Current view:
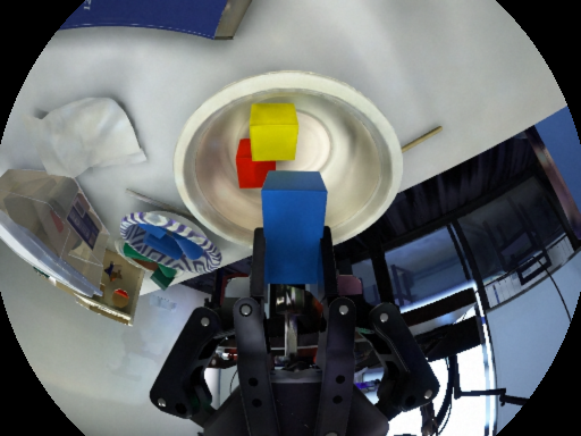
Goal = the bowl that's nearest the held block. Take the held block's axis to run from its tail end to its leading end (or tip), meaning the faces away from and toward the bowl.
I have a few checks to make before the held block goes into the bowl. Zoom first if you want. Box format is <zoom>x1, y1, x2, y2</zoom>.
<zoom>160, 0, 500, 340</zoom>
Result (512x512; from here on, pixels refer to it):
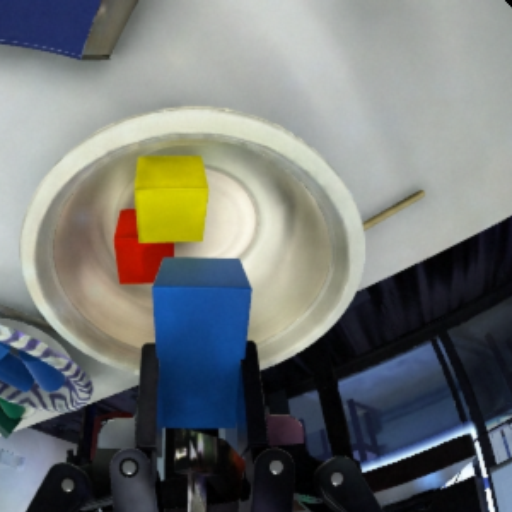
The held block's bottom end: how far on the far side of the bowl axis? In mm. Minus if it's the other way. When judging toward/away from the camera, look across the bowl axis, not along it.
5
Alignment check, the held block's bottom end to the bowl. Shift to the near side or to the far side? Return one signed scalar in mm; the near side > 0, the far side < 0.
5
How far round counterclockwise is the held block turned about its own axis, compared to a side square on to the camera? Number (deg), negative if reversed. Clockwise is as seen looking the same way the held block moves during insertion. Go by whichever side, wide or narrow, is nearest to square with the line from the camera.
-1
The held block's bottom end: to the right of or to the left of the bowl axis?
Right
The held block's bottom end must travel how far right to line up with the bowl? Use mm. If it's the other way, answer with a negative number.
-3
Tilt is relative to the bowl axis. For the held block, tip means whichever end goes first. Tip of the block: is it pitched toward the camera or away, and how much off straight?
Away, 22°
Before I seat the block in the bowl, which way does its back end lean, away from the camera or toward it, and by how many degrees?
Toward the camera, by 22 degrees.
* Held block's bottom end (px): [200, 326]
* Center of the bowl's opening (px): [191, 294]
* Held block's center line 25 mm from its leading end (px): [200, 361]
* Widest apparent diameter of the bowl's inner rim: 312 px
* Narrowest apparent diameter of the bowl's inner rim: 240 px
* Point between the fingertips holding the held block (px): [199, 353]
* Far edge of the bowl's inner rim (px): [194, 375]
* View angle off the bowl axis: 46 deg
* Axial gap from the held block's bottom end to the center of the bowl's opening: 14 mm
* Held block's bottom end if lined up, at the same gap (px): [192, 318]
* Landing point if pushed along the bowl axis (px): [199, 302]
